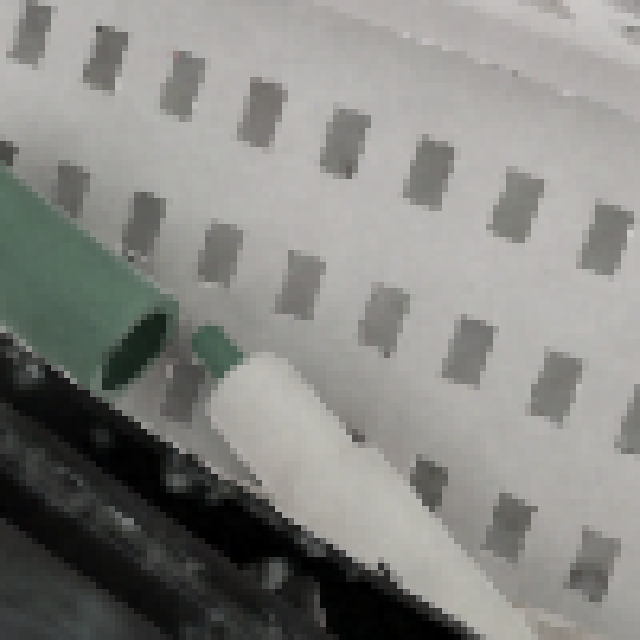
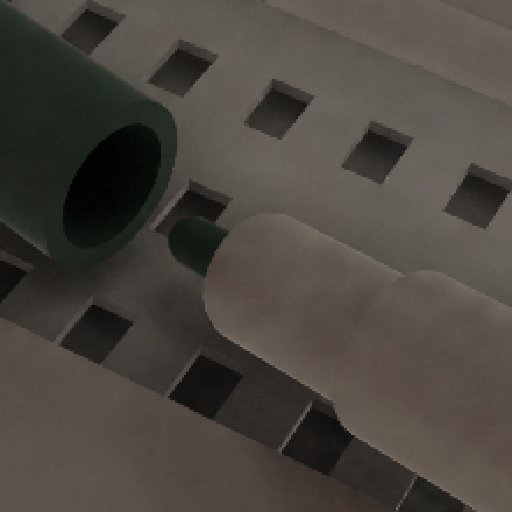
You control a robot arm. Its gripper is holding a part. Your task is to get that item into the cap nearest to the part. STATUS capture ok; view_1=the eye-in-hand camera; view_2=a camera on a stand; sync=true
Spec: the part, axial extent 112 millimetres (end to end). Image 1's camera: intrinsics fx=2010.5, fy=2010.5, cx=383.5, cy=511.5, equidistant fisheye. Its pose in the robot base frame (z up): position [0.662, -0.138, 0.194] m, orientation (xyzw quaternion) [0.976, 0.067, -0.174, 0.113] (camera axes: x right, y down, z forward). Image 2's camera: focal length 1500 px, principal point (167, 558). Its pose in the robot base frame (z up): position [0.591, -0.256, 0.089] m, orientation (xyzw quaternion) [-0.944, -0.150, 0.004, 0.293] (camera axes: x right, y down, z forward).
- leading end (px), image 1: (201, 332)
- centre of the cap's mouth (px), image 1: (135, 351)
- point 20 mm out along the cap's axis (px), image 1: (281, 468)
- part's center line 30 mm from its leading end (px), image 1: (370, 538)
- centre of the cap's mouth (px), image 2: (112, 187)
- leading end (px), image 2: (179, 234)
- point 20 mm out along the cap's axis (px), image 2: (317, 331)
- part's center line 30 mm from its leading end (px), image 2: (473, 397)
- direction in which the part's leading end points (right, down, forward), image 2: [-0.63, -0.48, 0.61]
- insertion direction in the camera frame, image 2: [-0.72, -0.59, 0.37]
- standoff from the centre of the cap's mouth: 3.2 mm
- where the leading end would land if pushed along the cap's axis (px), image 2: (149, 213)
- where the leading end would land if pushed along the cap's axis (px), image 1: (178, 314)
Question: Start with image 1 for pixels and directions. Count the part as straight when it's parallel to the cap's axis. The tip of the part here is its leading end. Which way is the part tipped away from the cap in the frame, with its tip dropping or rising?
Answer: rising
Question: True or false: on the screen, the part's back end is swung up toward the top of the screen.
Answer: False
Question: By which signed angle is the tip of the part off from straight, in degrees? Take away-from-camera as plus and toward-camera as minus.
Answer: +11°
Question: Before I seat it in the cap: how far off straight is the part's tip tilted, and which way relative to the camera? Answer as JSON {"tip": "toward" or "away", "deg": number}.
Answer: {"tip": "away", "deg": 11}
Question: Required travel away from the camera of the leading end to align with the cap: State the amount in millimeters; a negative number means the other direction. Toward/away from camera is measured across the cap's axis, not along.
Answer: -3.1
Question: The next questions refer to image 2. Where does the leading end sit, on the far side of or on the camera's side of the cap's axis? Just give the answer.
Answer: far side
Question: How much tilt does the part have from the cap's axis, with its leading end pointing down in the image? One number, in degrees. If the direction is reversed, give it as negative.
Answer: 4
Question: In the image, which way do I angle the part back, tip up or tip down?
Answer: Tip up
